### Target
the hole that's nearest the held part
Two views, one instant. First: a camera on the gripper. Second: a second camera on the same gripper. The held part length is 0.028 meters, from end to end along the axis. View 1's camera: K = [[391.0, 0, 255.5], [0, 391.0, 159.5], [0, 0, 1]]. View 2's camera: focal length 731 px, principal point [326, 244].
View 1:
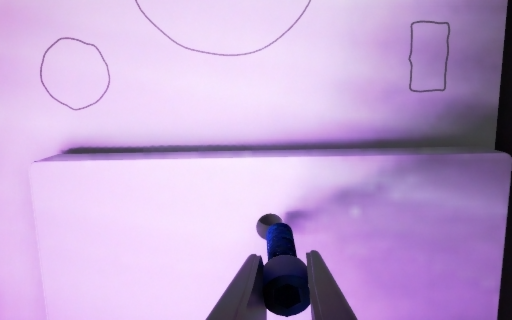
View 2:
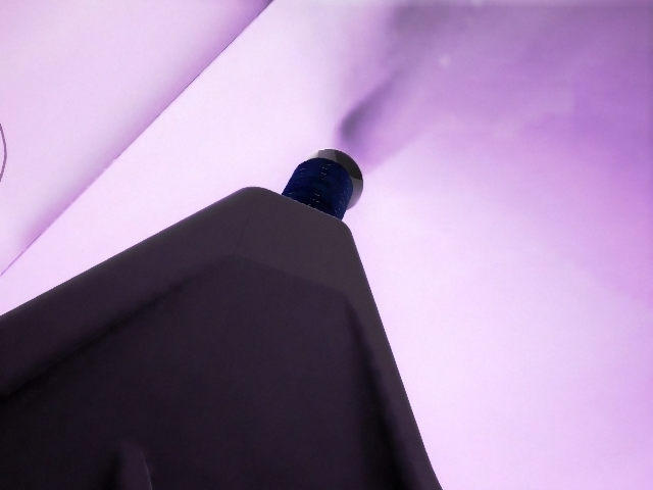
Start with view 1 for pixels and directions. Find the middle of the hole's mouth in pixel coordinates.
[270, 227]

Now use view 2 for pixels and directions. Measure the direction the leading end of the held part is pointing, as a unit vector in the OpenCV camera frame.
[0.21, -0.52, 0.82]

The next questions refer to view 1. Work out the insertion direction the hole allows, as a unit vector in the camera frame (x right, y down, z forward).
[0.01, -0.18, 0.98]

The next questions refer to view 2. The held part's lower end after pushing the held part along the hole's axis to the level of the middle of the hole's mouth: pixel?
[341, 167]

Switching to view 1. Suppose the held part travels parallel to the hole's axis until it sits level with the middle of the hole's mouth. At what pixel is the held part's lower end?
[278, 225]

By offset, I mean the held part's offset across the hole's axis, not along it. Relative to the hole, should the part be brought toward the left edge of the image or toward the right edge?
It should be brought toward the left edge.

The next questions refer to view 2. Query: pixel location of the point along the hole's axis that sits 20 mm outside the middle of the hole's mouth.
[270, 238]

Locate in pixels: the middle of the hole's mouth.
[331, 181]

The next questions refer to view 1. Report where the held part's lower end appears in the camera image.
[279, 233]

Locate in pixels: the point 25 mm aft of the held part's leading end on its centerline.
[286, 288]

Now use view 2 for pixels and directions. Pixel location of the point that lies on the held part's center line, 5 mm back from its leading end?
[313, 203]

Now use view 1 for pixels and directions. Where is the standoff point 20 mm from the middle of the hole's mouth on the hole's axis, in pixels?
[272, 252]

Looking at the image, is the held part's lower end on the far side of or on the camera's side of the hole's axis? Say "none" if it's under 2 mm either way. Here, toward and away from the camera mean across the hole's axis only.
none

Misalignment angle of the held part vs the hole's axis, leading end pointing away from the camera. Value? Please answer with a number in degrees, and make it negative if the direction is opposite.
-11

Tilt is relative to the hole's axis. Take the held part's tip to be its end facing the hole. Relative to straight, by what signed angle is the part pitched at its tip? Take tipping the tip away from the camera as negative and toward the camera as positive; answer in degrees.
+11°

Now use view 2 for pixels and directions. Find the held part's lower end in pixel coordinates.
[322, 184]

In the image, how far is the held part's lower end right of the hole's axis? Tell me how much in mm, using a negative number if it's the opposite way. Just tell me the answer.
1.4

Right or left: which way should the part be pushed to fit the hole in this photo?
It should be pushed to the left.
